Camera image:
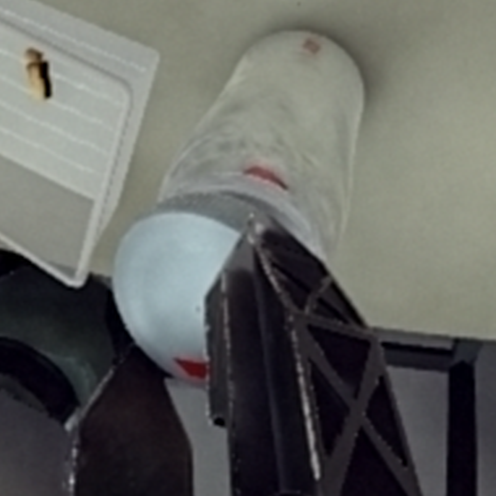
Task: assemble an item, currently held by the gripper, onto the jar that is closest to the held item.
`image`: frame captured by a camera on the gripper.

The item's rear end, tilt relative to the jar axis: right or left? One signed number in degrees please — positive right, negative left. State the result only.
-15

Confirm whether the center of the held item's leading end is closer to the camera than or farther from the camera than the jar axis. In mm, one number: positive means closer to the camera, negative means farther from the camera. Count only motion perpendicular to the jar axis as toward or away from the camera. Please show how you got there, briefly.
Leading end at [218, 290], jar at [230, 265]
Gap along the axis ≈ 7.5 mm
Pushed straight on, it lands at [226, 271]
Its miss has a component of 6.8 px farther from the camera
Scale that way ≈ 3.04 px/mm
Offset = 6.8 / 3.04 = 2.2 mm
=> -2.2

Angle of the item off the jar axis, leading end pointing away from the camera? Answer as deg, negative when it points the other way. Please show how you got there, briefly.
Leading end at [218, 290]
10 mm back along its center line: [197, 310]
If it were straight, that would be at [206, 318]
The difference has a component of 2.5 px closer to the camera
At about 3.03 px/mm, that's 2.5 / 3.03 = 0.8 mm
Its rear end leans asin(0.8 / 10) = 5° that way, so its leading end points farther from the camera
=> 5

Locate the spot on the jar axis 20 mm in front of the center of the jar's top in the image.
[206, 319]

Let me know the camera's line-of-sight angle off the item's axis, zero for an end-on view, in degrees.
41°

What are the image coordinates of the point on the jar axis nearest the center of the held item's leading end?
[222, 284]
